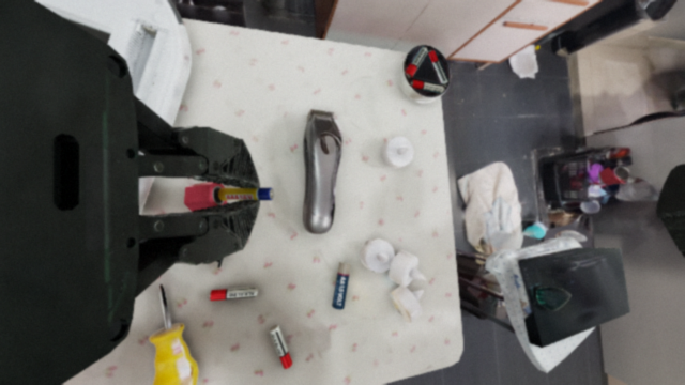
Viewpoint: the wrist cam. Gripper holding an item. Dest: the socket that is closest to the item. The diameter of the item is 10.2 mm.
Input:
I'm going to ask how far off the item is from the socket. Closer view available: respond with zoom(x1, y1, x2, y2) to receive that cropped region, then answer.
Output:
zoom(190, 140, 300, 250)
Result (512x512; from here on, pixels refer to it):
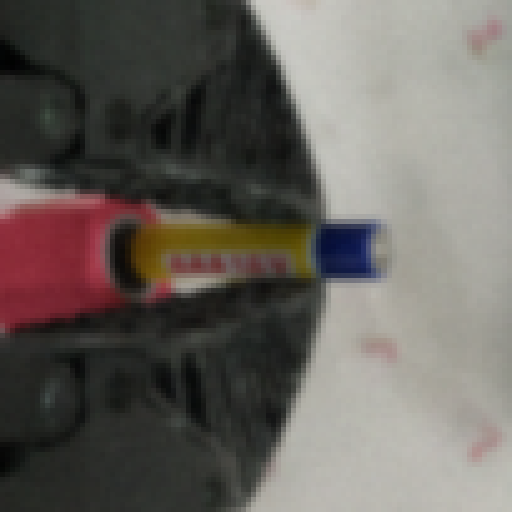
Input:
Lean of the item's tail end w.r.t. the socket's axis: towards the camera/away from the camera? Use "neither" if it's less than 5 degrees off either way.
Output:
neither
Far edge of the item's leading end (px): [165, 249]
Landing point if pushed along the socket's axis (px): [138, 253]
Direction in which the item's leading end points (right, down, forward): [-0.98, 0.01, 0.18]
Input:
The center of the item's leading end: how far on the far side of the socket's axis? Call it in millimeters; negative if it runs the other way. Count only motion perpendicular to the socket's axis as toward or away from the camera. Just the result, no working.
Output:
1.6
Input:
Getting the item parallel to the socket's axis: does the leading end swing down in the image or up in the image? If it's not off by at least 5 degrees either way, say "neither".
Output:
Down
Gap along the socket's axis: 1.6 mm
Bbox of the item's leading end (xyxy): [127, 223, 165, 281]
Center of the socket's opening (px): [133, 257]
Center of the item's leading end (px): [147, 252]
